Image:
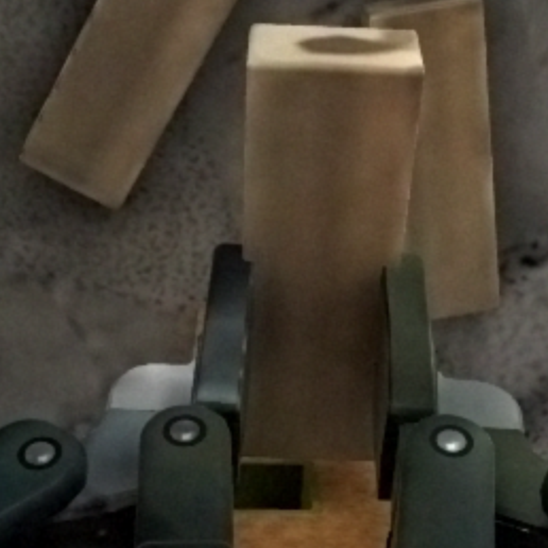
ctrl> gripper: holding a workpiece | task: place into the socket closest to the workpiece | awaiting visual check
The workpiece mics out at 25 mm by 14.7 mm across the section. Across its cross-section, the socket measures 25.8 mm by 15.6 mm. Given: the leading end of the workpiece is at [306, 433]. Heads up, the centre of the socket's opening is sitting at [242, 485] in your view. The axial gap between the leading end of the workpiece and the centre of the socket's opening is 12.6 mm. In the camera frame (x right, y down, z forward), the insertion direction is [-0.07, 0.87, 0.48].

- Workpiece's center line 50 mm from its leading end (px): [323, 199]
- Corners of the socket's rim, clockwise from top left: [174, 462], [304, 464], [313, 509], [174, 508]
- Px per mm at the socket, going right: 5.2
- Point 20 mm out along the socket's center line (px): [247, 394]
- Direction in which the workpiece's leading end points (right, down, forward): [-0.04, 0.77, 0.64]
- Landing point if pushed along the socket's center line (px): [301, 489]
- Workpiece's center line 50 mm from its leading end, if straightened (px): [330, 175]
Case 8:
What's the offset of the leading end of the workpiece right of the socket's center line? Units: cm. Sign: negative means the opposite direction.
1.13
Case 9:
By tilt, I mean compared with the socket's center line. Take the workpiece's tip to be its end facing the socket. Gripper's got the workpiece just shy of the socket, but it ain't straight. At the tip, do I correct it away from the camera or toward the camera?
Toward
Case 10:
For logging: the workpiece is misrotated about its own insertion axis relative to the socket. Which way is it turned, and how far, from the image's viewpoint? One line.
clockwise 5 degrees
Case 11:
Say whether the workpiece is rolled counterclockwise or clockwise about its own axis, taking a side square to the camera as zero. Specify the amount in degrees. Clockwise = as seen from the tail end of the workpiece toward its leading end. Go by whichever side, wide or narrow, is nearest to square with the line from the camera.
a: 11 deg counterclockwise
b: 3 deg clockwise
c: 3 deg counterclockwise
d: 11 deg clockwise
c
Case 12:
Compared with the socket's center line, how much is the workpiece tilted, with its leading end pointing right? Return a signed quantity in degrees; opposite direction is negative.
1
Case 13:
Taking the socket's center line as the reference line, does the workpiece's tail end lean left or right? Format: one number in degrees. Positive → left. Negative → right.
1
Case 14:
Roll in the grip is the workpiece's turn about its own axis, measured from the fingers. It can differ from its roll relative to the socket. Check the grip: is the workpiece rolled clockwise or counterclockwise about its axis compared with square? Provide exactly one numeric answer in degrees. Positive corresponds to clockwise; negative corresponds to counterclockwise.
-1
